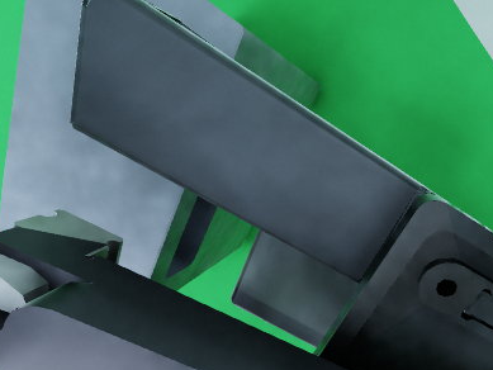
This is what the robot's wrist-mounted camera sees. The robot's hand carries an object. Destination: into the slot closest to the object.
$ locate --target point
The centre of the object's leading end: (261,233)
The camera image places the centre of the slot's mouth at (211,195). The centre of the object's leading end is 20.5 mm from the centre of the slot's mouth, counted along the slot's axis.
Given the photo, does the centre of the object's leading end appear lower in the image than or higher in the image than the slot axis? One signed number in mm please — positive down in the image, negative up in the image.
2.7
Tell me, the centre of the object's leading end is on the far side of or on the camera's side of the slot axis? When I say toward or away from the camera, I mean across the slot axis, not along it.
far side
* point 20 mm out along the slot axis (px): (256,223)
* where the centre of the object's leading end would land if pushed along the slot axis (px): (220,208)
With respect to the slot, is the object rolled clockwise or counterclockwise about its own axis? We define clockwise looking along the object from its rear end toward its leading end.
counterclockwise
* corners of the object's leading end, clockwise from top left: (284,160), (300,155), (244,284), (226,301)
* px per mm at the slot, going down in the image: 2.5
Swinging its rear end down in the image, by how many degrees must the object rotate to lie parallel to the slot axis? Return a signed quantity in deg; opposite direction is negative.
2
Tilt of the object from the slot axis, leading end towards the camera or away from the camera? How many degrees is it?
away, 2 degrees
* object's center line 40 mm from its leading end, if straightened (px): (334,278)
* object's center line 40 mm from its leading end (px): (336,276)
